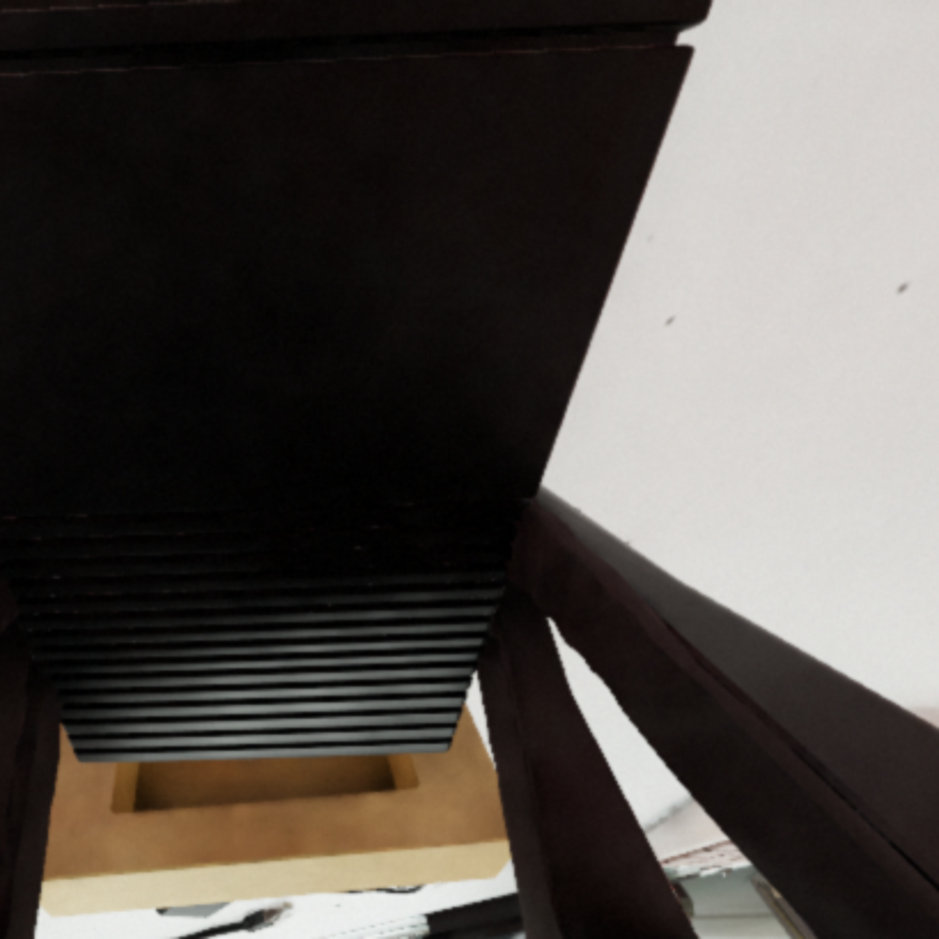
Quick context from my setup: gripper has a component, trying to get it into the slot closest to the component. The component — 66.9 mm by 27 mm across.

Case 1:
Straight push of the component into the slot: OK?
Not yet. Tilt the component's tail end 3° to the near side, pivoting on its leading end. Turn it 3° counterclockwise, as seen from its tail end. Move the component 4 mm to the far side. Then slide it straight in.
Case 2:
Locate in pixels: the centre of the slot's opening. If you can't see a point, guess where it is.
(261, 740)
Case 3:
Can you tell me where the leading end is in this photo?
(261, 698)
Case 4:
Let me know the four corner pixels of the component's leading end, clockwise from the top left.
(109, 652), (410, 642), (451, 757), (75, 768)
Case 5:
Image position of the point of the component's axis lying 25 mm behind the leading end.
(257, 607)
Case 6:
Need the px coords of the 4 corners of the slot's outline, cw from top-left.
(126, 699), (387, 679), (422, 788), (108, 815)
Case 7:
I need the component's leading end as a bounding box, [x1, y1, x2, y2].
[75, 642, 451, 768]
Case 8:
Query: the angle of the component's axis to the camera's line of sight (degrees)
36
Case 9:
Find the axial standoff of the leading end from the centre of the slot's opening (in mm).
24
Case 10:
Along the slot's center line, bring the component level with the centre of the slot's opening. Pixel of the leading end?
(264, 758)
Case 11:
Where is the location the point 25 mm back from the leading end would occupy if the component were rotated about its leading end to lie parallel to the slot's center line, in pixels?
(256, 613)
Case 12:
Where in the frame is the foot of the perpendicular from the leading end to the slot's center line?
(258, 679)
